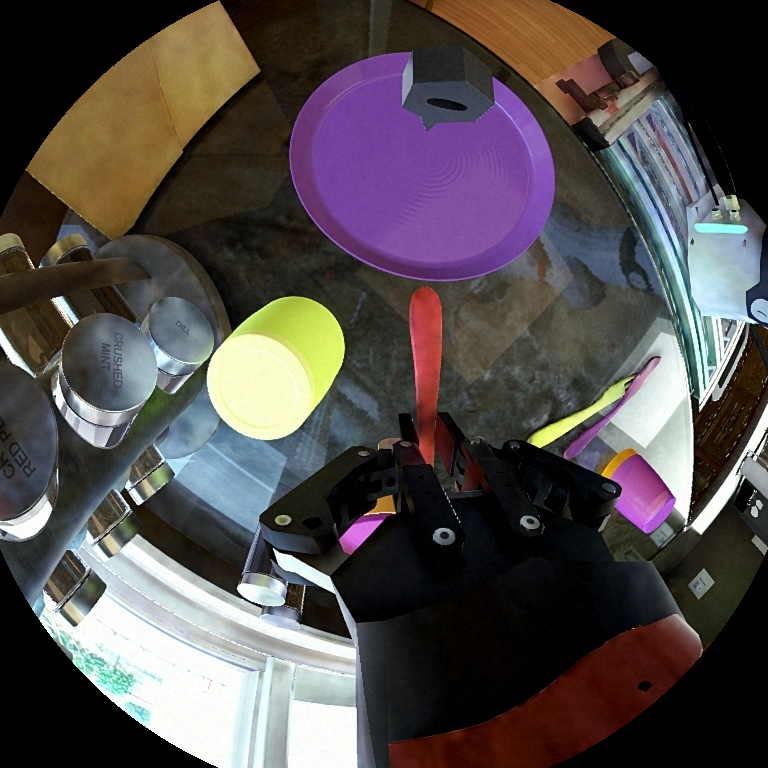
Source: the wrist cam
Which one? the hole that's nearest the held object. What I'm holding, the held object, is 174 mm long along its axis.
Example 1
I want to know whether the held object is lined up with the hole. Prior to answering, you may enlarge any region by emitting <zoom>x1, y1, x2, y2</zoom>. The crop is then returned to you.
<zoom>250, 40, 680, 470</zoom>
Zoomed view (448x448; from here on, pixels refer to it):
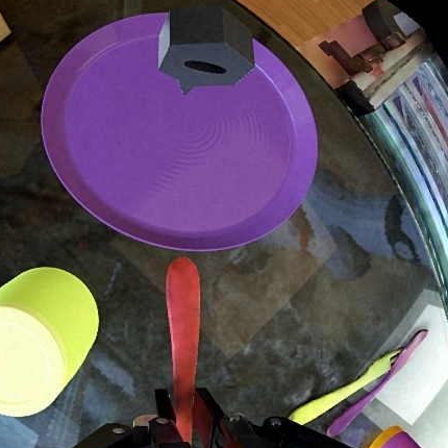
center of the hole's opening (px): (205, 67)
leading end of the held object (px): (182, 256)
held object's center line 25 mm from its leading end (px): (182, 302)
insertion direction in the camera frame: [0.03, -0.93, -0.37]
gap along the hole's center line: 117.8 mm
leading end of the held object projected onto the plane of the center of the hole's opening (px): (187, 66)
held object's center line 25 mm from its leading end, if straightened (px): (180, 302)

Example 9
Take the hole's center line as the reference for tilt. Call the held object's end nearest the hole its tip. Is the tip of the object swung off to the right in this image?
No.

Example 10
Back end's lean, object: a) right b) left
a

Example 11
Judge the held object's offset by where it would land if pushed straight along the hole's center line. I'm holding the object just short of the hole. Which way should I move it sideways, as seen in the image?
Right.

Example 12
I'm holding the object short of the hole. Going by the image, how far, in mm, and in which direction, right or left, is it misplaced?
10.0 mm, left

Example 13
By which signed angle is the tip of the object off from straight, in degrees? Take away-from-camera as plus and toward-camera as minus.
+10°

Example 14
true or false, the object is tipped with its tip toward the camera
false
